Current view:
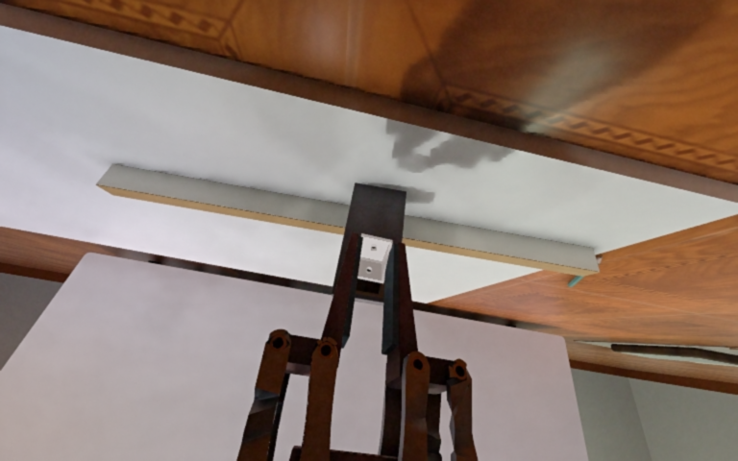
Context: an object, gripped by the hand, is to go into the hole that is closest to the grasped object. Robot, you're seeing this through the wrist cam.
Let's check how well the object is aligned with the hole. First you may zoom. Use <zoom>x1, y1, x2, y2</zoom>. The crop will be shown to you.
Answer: <zoom>320, 230, 420, 330</zoom>
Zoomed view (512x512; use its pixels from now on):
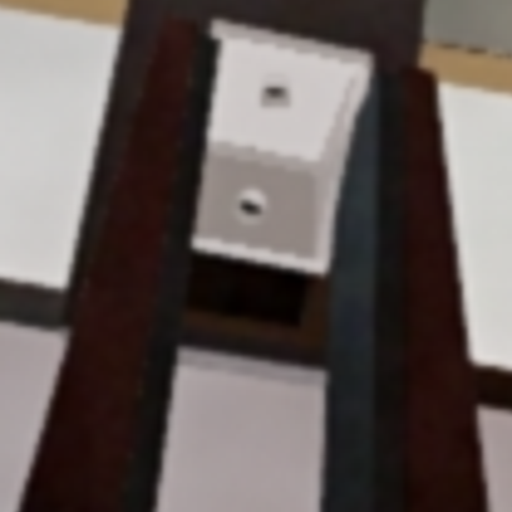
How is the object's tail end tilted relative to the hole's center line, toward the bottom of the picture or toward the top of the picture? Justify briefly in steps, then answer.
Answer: Leading end at (249, 200)
20 mm back along its center line: (286, 100)
If it were straight, that would be at (263, 157)
The difference has a component of 63.5 px toward the top of the picture
At about 7.78 px/mm, that's 63.5 / 7.78 = 8.2 mm
Its tail end leans asin(8.2 / 20) = 24° that way, so its leading end points toward the bottom of the picture
Answer: Up
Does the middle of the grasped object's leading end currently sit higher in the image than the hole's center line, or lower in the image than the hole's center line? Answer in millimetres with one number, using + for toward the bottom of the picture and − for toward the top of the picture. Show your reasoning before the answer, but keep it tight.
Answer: Leading end at (249, 200), hole at (246, 249)
Gap along the axis ≈ 28.4 mm
Pushed straight in, it lands at (234, 246)
Its miss has a component of 2.5 px toward the top of the picture
Scale that way ≈ 6.29 px/mm
Offset = 2.5 / 6.29 = 0.4 mm
Answer: -0.4
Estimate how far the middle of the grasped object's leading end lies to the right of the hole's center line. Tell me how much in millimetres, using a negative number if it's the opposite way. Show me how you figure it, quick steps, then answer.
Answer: Leading end at (249, 200), hole at (246, 249)
Gap along the axis ≈ 28.4 mm
Pushed straight in, it lands at (234, 246)
Its miss has a component of 12.0 px to the left
Scale that way ≈ 6.35 px/mm
Offset = 12.0 / 6.35 = 1.9 mm
Answer: -1.9
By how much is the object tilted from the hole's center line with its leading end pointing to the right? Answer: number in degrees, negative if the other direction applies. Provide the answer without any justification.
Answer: -9
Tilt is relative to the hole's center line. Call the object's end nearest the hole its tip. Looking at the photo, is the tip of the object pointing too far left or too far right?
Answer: It's pointing too far left.
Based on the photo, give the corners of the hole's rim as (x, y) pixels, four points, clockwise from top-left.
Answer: (186, 173), (325, 196), (309, 329), (162, 305)
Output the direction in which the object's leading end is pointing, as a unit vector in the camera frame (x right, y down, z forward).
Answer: [-0.23, 0.74, 0.64]
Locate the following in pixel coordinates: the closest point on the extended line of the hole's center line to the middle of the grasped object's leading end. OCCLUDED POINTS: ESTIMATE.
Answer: (263, 203)
